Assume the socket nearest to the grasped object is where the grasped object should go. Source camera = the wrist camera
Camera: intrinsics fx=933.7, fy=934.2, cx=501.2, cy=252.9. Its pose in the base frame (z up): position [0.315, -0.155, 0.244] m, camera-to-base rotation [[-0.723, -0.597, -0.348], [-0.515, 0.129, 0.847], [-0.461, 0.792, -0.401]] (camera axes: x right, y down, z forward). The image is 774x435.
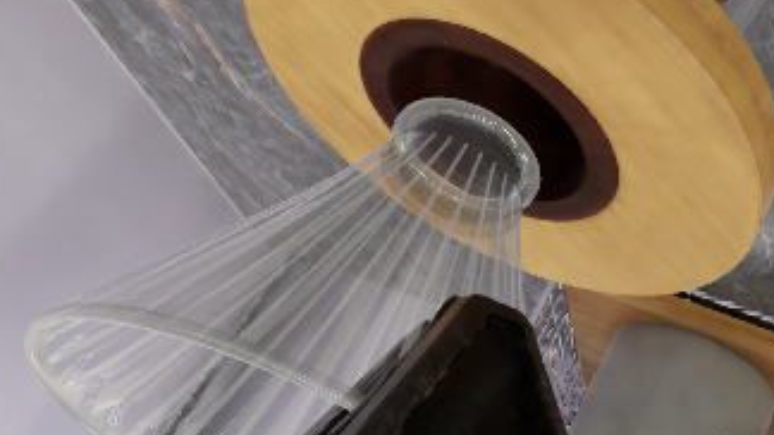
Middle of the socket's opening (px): (484, 130)
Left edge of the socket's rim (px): (390, 69)
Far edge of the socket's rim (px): (458, 171)
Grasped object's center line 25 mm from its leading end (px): (420, 243)
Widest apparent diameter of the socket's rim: 222 px
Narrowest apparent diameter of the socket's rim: 109 px
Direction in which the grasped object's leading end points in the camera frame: [0.36, -0.76, 0.54]
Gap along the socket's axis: 5.1 mm
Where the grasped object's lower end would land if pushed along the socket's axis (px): (479, 136)
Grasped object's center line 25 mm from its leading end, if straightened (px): (409, 246)
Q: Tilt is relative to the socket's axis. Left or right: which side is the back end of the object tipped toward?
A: Right
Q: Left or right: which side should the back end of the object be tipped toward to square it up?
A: Left
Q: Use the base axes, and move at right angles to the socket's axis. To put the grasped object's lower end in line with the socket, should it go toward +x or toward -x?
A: +x
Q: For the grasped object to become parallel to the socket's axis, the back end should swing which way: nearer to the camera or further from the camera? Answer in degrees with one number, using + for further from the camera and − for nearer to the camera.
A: 9
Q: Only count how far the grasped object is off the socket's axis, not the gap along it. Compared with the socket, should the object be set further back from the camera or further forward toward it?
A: Further forward
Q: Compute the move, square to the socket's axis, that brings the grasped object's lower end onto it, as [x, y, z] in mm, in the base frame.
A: [0.8, -3.6, 0.0]
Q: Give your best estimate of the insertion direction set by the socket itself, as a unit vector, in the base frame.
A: [0.00, 0.00, -1.00]
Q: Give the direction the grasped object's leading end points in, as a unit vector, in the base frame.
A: [0.01, 0.17, -0.98]
